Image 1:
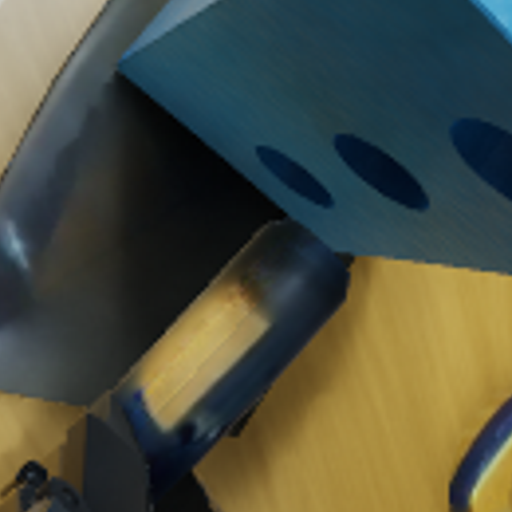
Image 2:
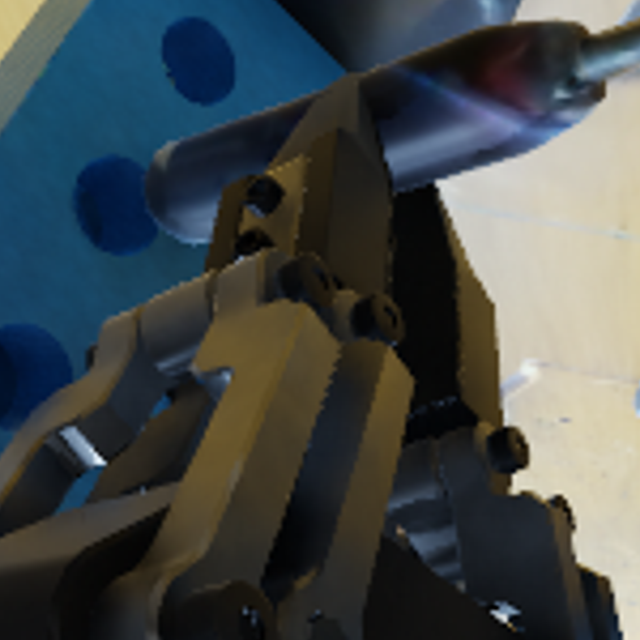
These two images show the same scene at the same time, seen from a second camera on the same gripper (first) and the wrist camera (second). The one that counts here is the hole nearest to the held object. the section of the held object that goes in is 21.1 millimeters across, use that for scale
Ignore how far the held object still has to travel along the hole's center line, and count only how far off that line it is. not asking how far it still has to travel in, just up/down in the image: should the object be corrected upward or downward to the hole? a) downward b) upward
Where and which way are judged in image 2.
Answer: b
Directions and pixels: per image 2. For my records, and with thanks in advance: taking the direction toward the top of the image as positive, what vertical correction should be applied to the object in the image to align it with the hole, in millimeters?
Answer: +1.7 mm
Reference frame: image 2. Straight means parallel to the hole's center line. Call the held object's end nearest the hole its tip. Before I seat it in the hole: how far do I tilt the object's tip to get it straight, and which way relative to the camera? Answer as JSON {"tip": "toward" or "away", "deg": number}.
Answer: {"tip": "away", "deg": 6}
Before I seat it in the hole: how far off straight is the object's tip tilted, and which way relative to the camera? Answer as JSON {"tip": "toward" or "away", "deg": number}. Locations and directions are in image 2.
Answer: {"tip": "toward", "deg": 6}
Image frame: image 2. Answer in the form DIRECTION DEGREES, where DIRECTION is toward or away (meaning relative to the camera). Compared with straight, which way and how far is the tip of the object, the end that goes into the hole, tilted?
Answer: toward 6
